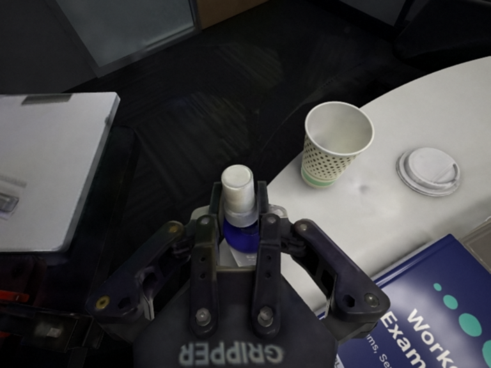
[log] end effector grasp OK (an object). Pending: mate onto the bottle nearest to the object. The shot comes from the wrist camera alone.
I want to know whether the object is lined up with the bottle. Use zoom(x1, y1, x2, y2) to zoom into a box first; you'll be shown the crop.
zoom(210, 160, 310, 260)
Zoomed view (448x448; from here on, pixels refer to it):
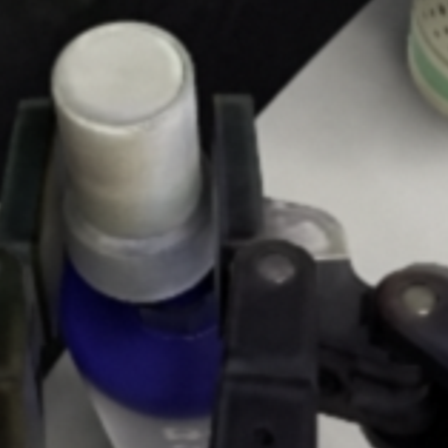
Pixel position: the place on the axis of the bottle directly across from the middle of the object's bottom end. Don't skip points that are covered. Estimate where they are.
(172, 240)
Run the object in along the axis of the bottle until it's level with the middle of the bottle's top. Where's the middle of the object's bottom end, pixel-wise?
(147, 249)
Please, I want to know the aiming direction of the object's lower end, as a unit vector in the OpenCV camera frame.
[0.06, 0.60, 0.80]
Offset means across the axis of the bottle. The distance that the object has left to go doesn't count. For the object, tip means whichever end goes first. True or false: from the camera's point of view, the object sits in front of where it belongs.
False
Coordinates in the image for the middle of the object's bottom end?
(144, 232)
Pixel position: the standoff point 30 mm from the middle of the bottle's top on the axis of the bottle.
(167, 193)
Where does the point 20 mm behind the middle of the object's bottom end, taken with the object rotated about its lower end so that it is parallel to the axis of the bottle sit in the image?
(136, 187)
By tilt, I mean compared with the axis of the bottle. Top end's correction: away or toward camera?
toward
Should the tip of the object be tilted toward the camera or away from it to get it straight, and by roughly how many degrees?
Away from the camera, 8.1°
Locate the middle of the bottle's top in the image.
(174, 257)
